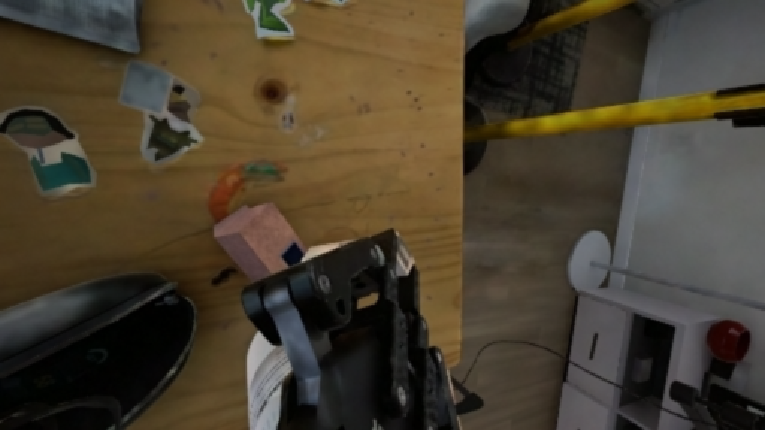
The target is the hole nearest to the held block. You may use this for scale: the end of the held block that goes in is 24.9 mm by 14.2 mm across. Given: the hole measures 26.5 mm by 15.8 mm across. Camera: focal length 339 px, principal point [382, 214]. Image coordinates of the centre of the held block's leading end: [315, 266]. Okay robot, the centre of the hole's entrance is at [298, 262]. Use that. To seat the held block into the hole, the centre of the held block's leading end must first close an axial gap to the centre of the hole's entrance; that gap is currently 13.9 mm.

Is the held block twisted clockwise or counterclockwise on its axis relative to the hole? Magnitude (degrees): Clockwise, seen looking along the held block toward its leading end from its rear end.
3 degrees counterclockwise
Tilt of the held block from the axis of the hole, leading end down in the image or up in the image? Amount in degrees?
1 degree down
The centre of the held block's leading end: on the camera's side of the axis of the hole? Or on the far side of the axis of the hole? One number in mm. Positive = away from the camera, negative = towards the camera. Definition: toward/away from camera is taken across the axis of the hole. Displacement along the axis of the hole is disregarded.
3.3
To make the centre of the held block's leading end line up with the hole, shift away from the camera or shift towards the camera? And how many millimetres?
3.3 mm towards
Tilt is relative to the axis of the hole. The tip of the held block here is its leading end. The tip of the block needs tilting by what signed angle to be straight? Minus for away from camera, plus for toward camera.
-2°
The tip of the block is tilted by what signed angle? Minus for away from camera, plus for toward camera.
+2°
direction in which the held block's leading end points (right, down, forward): [-0.82, 0.18, 0.55]
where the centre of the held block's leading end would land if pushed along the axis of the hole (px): [302, 267]
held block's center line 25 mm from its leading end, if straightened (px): [340, 263]
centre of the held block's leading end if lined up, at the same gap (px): [311, 261]
